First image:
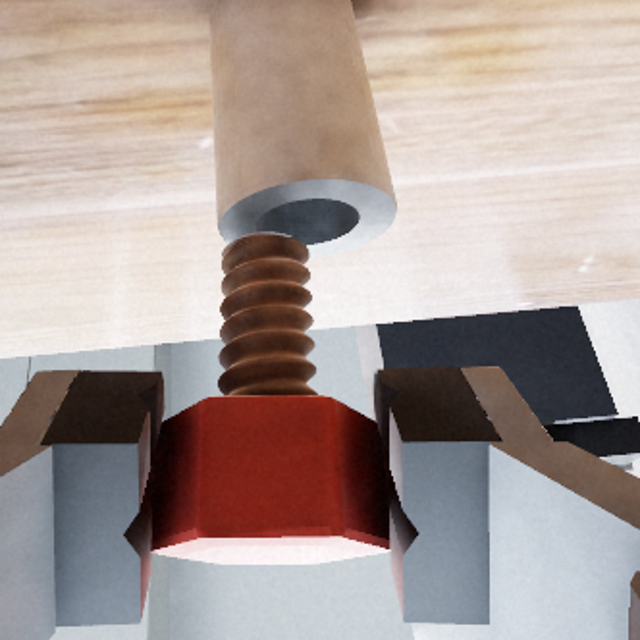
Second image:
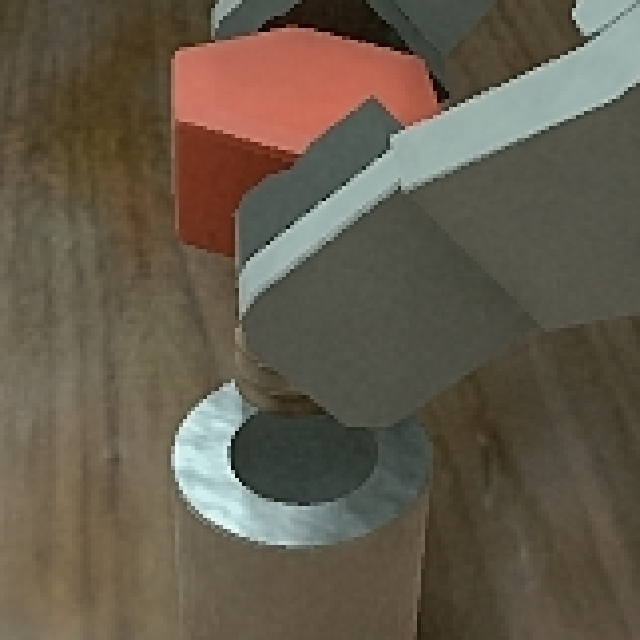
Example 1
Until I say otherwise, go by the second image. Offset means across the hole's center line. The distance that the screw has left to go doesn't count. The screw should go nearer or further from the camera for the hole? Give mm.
Nearer, 6 mm.

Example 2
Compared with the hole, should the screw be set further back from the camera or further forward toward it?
Further forward

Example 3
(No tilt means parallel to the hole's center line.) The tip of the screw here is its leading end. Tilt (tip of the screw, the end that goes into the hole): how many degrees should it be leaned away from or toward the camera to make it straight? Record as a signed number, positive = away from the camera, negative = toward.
4°

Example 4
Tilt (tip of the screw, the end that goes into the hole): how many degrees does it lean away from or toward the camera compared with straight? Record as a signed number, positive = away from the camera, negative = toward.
-4°

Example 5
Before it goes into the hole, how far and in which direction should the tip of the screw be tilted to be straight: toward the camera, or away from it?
4° away from the camera

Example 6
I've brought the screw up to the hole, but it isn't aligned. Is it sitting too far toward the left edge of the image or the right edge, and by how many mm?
The left edge, 1 mm
